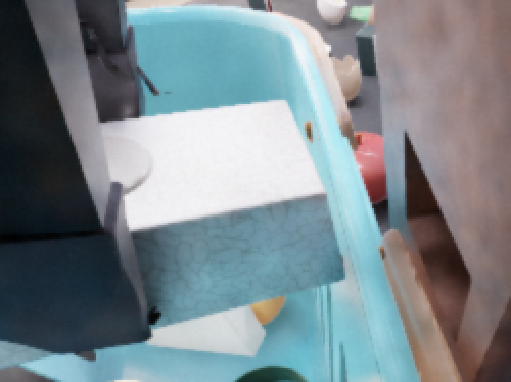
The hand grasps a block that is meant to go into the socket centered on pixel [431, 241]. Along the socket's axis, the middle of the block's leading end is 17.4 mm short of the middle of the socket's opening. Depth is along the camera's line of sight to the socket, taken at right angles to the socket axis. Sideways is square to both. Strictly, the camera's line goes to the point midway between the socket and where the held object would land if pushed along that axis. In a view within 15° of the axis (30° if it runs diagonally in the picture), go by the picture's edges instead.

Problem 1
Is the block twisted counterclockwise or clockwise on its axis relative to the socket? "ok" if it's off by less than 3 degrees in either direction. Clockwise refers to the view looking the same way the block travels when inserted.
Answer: Counterclockwise
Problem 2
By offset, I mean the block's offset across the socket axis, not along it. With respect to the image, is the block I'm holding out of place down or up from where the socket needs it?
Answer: up
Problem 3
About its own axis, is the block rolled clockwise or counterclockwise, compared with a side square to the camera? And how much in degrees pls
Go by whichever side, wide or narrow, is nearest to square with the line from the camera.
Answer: Clockwise, 33 degrees
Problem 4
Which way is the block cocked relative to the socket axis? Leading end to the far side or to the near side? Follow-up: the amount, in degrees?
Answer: Far side, 4 degrees
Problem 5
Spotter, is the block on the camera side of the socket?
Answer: No
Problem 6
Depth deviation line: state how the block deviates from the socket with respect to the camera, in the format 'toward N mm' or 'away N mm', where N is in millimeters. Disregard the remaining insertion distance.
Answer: away 19 mm
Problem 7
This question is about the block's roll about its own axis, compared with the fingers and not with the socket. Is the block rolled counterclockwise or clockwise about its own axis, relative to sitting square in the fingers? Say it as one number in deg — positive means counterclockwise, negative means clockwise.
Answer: -3
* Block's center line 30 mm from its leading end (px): (156, 221)
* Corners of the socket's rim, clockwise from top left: (403, 126), (472, 279), (455, 345), (405, 218)
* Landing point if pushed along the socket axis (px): (398, 176)
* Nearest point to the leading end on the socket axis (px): (337, 262)
